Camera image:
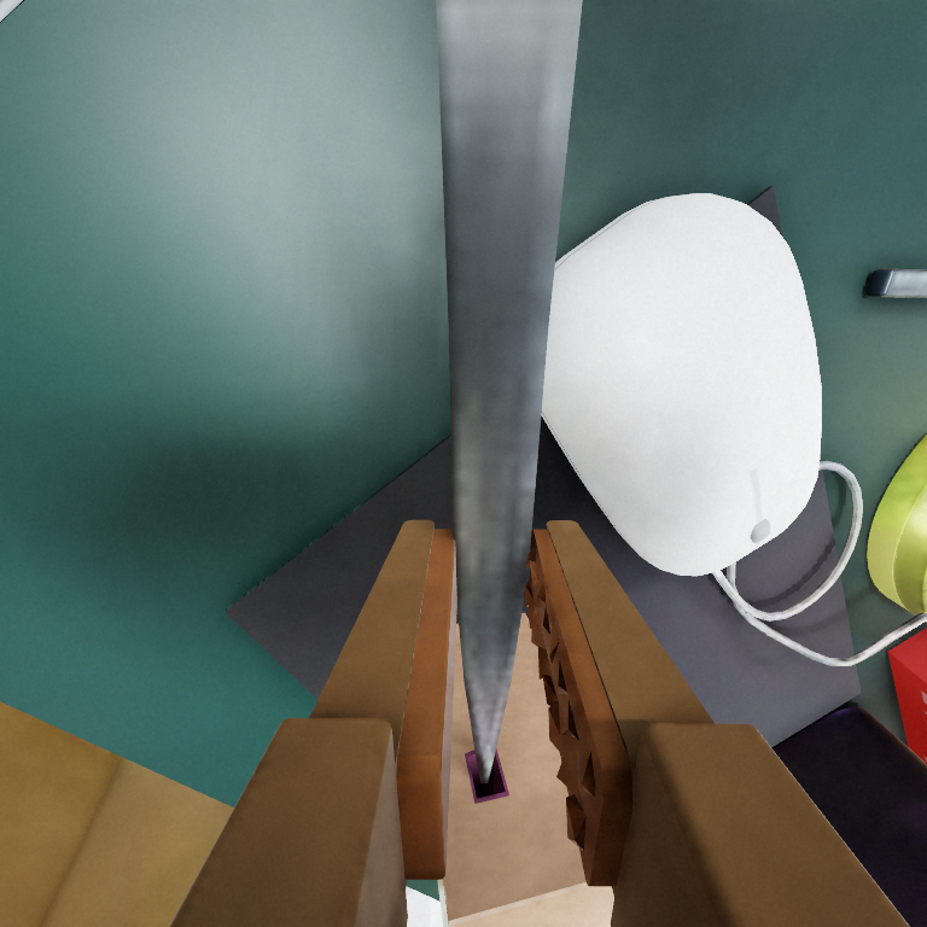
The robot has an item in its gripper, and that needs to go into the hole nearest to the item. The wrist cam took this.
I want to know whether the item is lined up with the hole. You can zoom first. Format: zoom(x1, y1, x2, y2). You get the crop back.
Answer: zoom(360, 680, 560, 880)
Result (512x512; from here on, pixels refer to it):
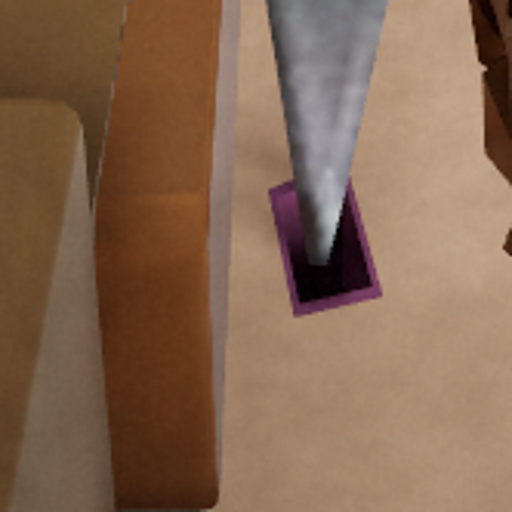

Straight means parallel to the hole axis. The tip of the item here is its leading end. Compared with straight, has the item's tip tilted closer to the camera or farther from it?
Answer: Farther from the camera.

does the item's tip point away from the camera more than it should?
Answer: yes

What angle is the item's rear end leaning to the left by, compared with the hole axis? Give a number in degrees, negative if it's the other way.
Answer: -1

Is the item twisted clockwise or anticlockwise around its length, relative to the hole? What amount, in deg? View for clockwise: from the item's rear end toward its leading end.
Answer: Clockwise, 13°

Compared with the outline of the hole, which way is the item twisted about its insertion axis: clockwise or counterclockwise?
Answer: It's twisted clockwise.

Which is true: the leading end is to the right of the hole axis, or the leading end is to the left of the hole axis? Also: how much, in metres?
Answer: Left, 0.0005 m

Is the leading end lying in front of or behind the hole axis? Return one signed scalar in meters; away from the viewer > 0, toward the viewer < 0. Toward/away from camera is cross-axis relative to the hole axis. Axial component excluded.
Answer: 0.0005

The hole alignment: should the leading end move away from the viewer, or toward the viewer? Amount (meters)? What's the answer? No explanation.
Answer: Toward, 0.0005 m

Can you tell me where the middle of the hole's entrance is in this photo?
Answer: [322, 238]

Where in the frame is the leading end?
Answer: [317, 219]

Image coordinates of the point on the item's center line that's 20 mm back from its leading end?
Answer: [320, 104]

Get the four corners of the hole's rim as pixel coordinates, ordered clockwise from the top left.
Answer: [275, 193], [343, 178], [372, 286], [299, 304]

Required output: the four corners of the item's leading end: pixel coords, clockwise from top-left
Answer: [306, 175], [326, 176], [328, 265], [307, 264]

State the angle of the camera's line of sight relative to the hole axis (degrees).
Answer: 31°

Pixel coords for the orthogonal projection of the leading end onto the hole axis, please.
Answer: [322, 225]

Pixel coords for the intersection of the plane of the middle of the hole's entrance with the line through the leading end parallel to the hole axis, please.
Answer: [317, 231]

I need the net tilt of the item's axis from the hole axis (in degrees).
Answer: 10°
